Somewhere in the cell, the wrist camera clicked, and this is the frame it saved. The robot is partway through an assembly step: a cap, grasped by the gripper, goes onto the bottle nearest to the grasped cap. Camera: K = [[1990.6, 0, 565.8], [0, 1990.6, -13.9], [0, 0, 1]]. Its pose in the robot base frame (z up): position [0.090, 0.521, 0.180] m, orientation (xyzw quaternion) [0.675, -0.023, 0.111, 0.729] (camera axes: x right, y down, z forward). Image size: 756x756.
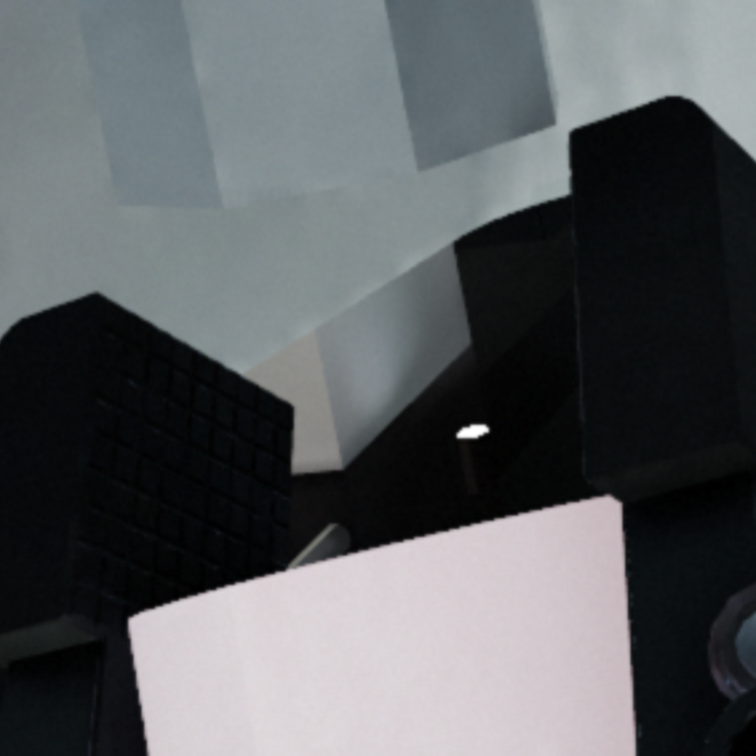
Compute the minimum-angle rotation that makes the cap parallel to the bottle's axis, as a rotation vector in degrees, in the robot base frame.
[22, -1, 0]

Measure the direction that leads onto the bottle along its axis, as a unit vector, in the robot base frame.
[0.00, 0.00, -1.00]

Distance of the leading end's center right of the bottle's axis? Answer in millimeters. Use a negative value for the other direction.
+0.1

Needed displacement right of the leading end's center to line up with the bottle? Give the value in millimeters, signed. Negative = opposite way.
-0.1

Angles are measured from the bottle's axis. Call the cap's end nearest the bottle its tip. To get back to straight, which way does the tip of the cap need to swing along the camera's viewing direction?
Toward the camera

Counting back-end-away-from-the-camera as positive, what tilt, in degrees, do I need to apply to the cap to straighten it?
22 degrees

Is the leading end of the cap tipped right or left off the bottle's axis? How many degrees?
0°

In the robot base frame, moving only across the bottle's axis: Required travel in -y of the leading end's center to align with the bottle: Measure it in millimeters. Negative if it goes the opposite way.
+8.1

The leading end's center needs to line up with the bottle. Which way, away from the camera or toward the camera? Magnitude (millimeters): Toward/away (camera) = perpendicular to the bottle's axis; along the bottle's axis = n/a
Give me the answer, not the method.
away, 8.1 mm

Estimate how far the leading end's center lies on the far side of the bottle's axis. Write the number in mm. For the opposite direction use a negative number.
-8.1

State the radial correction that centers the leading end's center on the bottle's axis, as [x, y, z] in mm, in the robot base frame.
[-0.1, -8.1, 0.0]
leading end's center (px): (427, 549)
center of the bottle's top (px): (347, 149)
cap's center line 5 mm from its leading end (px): (448, 651)
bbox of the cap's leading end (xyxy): [127, 478, 715, 620]
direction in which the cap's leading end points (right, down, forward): [-0.23, -0.93, 0.29]
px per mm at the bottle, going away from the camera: 2.8
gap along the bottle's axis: 19.6 mm
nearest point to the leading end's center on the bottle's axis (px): (416, 499)
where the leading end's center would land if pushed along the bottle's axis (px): (352, 173)
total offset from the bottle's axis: 8.1 mm
